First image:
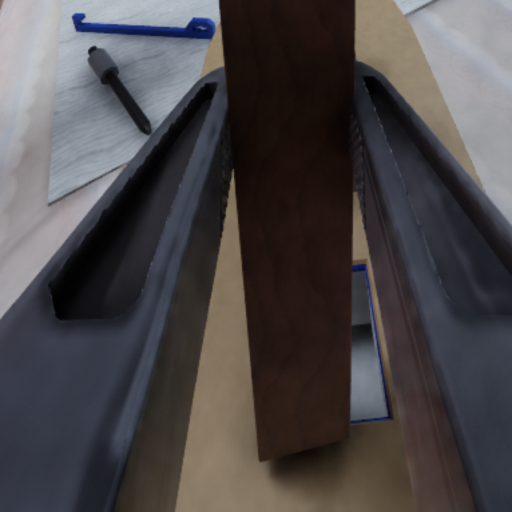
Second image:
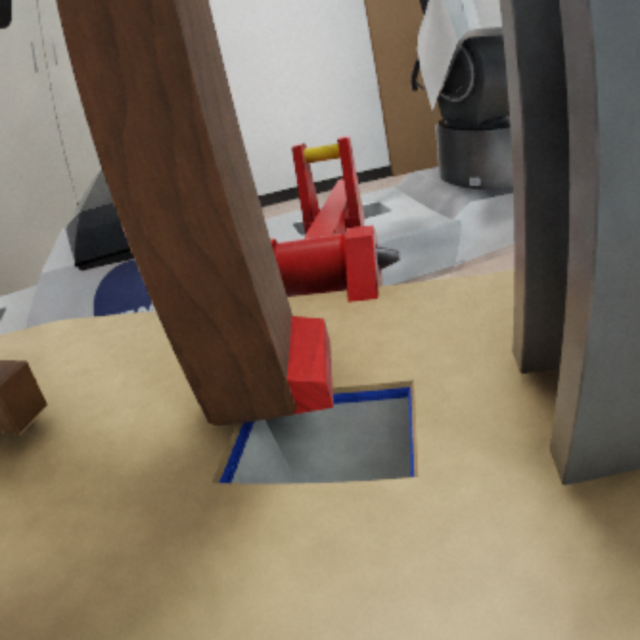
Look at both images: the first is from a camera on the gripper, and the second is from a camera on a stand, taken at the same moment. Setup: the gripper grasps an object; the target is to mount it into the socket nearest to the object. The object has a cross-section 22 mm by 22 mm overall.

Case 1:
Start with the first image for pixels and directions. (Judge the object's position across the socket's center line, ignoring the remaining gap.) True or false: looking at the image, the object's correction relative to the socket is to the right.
True

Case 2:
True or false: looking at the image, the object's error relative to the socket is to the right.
False

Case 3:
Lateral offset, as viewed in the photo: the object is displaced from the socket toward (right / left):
Left

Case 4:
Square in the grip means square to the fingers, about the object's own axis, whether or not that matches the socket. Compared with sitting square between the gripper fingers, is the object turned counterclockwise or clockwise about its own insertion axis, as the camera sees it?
Counterclockwise

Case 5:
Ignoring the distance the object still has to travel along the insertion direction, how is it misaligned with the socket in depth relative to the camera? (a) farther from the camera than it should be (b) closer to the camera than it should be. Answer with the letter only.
b

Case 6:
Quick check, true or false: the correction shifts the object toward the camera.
False

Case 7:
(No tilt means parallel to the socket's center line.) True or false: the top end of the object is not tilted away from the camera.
True

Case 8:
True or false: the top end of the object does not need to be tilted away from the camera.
False

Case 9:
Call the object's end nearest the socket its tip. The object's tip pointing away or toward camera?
away

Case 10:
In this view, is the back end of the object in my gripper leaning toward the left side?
No

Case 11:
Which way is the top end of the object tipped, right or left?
It's tipped right.

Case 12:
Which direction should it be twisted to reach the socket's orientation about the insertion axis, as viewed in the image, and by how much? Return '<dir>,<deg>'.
clockwise,7

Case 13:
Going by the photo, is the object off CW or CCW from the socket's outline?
It's off 7° CCW.
